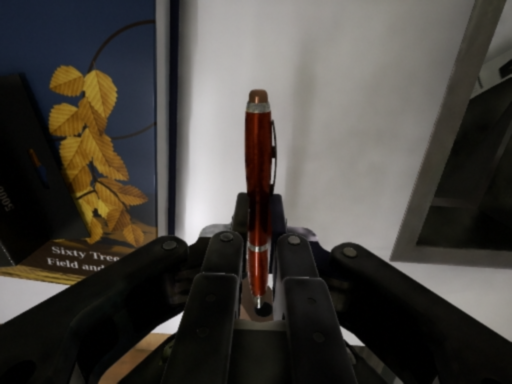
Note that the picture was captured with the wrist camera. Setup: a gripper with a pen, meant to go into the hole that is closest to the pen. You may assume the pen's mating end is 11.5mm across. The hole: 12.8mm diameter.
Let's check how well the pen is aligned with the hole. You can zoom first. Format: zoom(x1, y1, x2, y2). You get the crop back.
zoom(220, 230, 320, 330)
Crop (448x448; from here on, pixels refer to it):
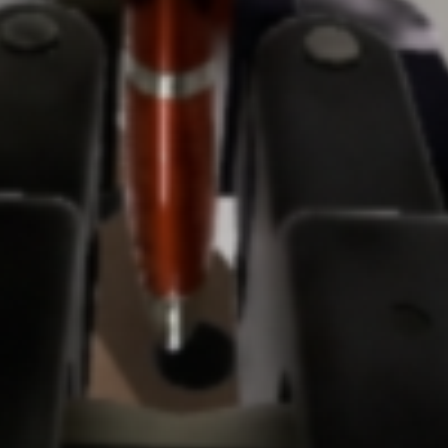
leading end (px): (173, 340)
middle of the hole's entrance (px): (195, 354)
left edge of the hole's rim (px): (153, 353)
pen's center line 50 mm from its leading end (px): (169, 85)
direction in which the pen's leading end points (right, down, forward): [0.01, 0.87, 0.49]
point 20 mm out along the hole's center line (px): (197, 253)
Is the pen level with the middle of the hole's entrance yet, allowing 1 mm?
no
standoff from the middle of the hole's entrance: 0.50 cm
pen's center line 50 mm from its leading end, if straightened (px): (175, 59)
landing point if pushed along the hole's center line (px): (172, 365)
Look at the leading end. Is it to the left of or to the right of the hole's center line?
left
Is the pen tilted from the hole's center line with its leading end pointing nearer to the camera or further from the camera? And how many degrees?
further, 6°
